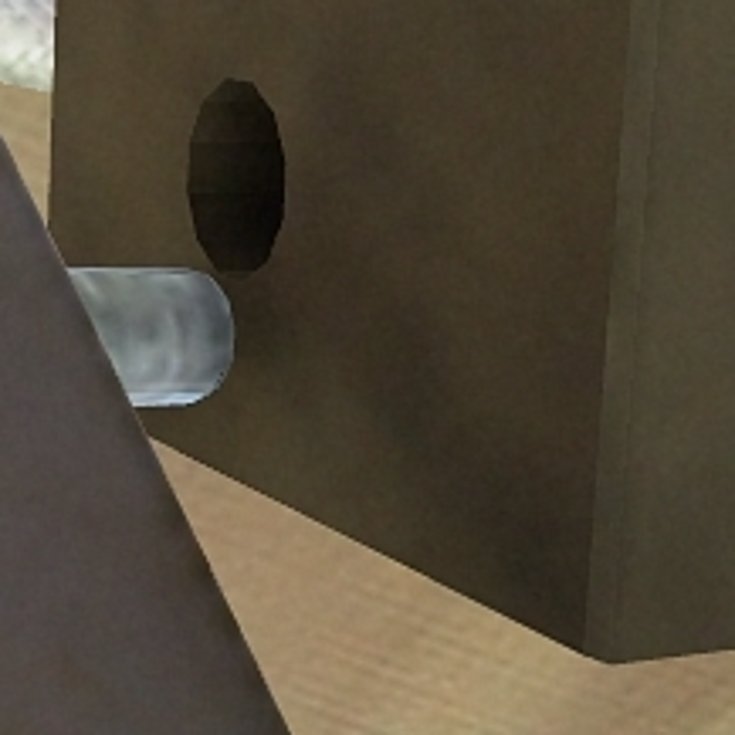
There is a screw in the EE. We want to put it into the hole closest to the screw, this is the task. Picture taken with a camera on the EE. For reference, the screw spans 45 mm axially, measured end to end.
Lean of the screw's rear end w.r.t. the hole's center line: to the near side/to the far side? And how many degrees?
10° to the near side

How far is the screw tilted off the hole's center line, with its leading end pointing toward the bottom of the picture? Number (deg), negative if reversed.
2

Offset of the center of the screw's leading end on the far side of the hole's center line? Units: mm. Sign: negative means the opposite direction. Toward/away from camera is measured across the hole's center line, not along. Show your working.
Leading end at (199,335), hole at (234,179)
Gap along the axis ≈ 1.8 mm
Pushed straight in, it lands at (244,332)
Its miss has a component of 4.4 px to the near side
Scale that way ≈ 13.8 px/mm
Offset = 4.4 / 13.8 = 0.3 mm
Answer: -0.3
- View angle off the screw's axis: 52°
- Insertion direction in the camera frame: [0.93, -0.04, 0.37]
